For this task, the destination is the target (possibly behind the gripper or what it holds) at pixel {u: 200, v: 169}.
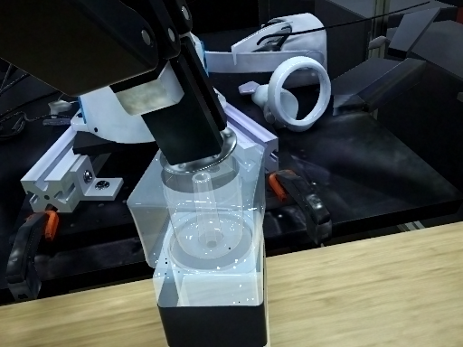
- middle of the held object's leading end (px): [198, 149]
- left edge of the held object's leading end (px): [160, 160]
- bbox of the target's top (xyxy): [122, 140, 264, 207]
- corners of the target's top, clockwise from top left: [162, 140], [264, 141], [250, 207], [122, 203]
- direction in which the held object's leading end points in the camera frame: [0.25, 0.77, 0.59]
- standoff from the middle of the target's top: 7.0 mm
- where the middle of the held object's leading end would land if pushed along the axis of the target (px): [200, 164]
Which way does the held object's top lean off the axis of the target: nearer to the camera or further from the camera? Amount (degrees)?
nearer, 3 degrees
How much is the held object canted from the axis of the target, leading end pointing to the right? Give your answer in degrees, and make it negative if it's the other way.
10
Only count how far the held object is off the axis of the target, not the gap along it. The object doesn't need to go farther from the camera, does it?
No, it doesn't.
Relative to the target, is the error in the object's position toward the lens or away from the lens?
Away from the lens
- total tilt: 11 degrees
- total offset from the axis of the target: 4.1 mm
